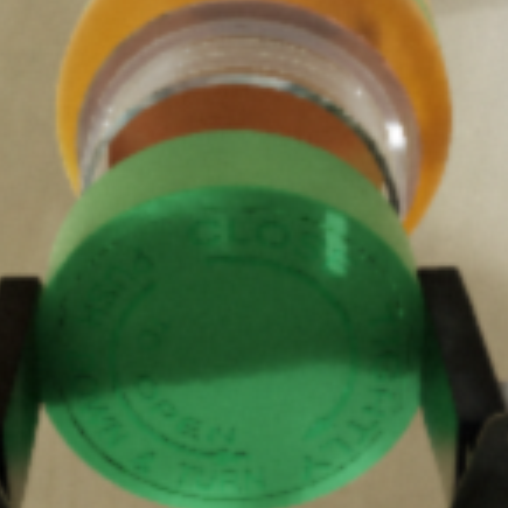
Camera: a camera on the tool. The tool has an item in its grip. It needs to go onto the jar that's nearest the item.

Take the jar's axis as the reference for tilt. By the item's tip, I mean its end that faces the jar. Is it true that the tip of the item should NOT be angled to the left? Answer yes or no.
yes
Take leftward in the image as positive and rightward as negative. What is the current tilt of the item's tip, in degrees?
4.3°
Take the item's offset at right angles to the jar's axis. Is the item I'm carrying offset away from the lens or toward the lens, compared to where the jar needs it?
It's offset away from the lens.
